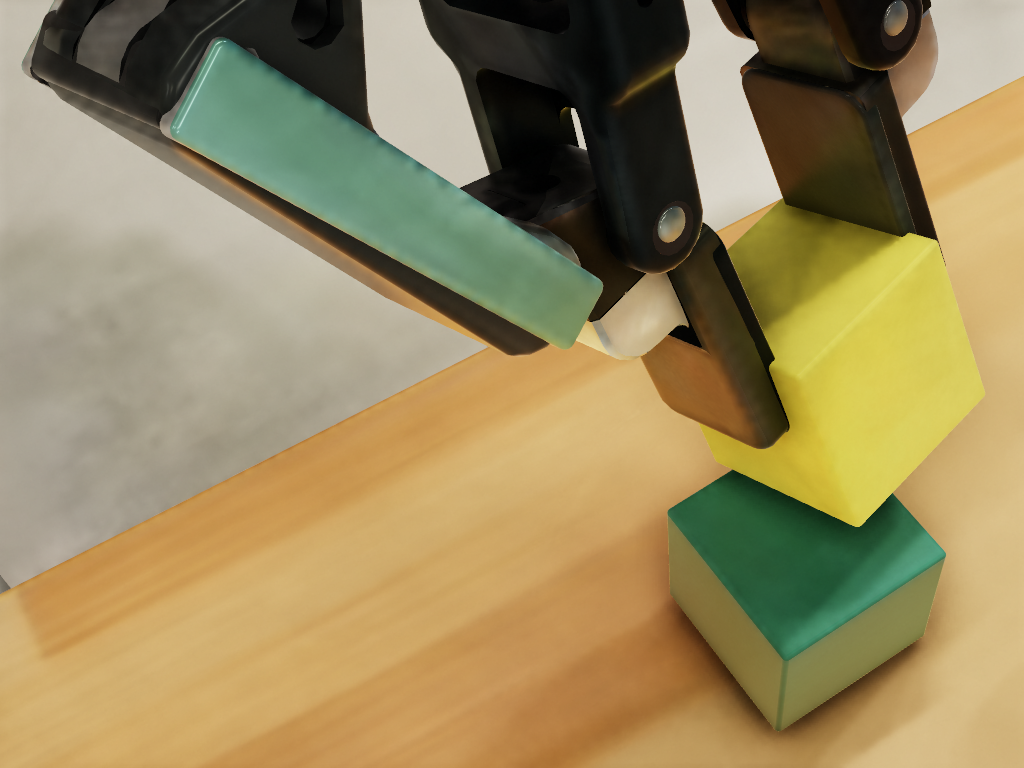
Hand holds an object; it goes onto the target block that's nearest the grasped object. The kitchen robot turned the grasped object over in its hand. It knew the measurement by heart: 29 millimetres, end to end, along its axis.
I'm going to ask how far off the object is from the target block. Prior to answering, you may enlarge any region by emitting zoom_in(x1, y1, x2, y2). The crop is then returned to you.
zoom_in(394, 138, 1024, 768)
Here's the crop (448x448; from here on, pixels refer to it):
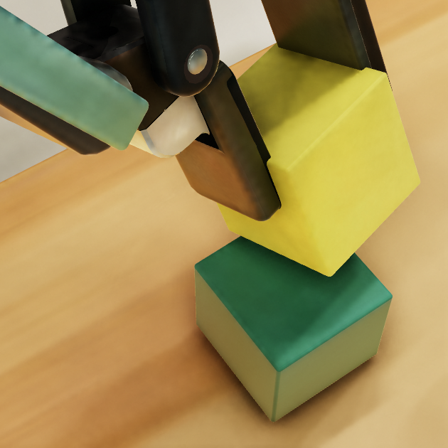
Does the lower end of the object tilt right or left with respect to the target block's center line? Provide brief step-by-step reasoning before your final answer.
Lower end at (323, 207)
20 mm back along its center line: (295, 136)
If it were straight, that would be at (330, 154)
The difference has a component of 37.6 px left
At about 5.25 px/mm, that's 37.6 / 5.25 = 7.2 mm
Its back end leans asin(7.2 / 20) = 21° that way, so its lower end points right
Final answer: right
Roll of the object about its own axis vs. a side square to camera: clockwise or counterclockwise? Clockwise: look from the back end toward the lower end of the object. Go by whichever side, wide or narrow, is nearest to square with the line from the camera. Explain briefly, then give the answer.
Across its lower end, its midline runs from (277, 254) to (367, 162)
Square to the camera, that would run from (256, 232) to (390, 182)
So it's rolled about 35° counterclockwise
Final answer: counterclockwise
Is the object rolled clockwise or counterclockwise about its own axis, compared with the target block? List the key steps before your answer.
Across its lower end, its midline runs from (277, 254) to (367, 162)
Matched to the target block, that would run from (267, 247) to (378, 168)
So it's rolled about 13° counterclockwise
Final answer: counterclockwise
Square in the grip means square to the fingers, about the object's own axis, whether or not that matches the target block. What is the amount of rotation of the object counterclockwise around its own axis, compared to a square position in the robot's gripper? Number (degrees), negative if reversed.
-1
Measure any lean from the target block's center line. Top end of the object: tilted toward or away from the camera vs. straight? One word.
away
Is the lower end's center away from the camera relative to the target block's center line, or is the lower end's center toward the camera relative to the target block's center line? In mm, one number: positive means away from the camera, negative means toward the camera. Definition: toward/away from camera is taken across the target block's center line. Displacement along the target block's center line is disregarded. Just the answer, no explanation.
13.6
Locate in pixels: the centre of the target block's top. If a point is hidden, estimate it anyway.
(292, 279)
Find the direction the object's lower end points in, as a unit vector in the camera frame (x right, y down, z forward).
[0.39, 0.71, 0.58]
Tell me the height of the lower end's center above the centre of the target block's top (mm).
7.5
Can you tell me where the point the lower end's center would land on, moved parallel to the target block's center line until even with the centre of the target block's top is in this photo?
(320, 225)
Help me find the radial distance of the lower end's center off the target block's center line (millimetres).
14.2
